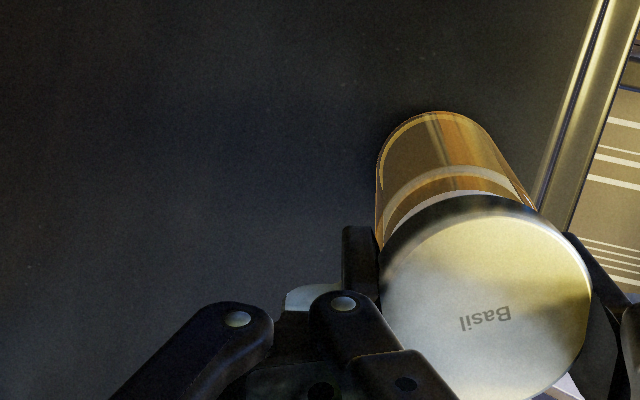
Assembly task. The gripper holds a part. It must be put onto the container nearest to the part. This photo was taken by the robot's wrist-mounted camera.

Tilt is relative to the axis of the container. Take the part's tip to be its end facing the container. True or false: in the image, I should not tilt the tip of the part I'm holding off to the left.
True
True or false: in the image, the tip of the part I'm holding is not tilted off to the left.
False
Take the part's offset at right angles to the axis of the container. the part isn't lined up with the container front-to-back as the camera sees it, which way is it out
forward, toward the camera
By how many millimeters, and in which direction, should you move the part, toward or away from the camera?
2 mm away from the camera
